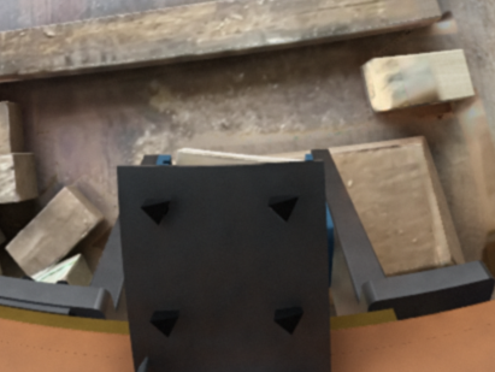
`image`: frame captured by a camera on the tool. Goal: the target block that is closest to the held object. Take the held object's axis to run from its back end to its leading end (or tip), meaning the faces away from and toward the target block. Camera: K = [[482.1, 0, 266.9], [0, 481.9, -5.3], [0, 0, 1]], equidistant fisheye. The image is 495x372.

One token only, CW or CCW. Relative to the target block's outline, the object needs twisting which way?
CCW
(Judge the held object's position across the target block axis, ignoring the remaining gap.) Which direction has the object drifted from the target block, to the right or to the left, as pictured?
It has drifted to the left.
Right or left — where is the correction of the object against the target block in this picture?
Right
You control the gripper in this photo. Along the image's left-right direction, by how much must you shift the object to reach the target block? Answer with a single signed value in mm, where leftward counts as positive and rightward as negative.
-22.3 mm
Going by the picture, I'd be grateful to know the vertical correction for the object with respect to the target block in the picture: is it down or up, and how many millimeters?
Down, 18.5 mm
